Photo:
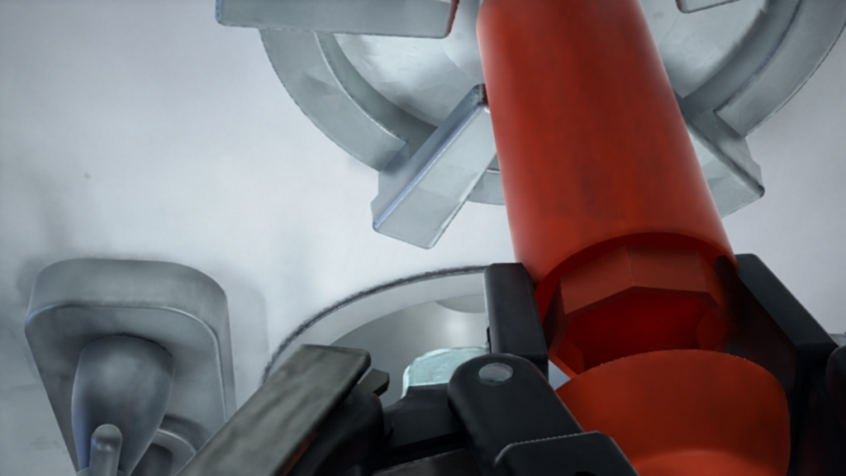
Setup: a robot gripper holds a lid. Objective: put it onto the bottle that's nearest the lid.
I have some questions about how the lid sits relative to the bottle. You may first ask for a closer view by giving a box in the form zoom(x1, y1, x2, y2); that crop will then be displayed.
zoom(430, 66, 840, 476)
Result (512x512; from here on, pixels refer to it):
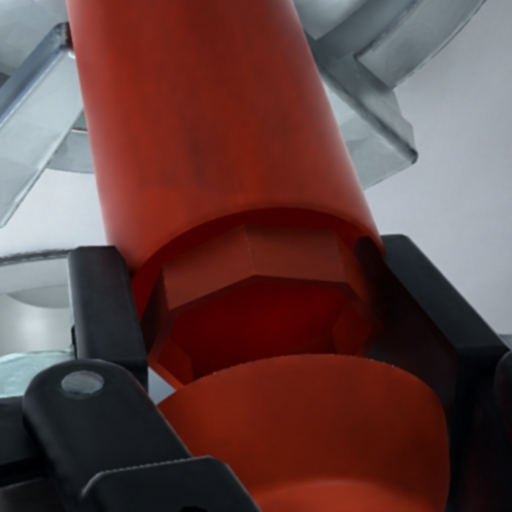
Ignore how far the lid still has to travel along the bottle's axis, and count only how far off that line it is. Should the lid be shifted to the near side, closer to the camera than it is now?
No
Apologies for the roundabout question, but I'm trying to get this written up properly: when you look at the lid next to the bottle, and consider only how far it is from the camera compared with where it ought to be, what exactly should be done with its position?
Move it farther from the camera
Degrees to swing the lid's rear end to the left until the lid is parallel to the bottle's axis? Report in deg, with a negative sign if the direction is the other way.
0
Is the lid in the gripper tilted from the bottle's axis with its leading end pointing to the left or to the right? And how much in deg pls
0°
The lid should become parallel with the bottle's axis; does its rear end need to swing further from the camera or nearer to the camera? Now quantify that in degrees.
1° further
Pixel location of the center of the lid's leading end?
x=282, y=443
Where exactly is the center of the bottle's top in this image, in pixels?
x=264, y=345
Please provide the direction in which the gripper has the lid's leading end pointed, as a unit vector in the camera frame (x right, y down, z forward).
[-0.01, -0.75, 0.66]
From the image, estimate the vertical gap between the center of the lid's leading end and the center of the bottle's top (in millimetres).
16.6
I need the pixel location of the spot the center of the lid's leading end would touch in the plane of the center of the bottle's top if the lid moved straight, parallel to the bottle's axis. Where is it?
x=258, y=322
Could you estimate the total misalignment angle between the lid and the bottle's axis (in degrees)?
1
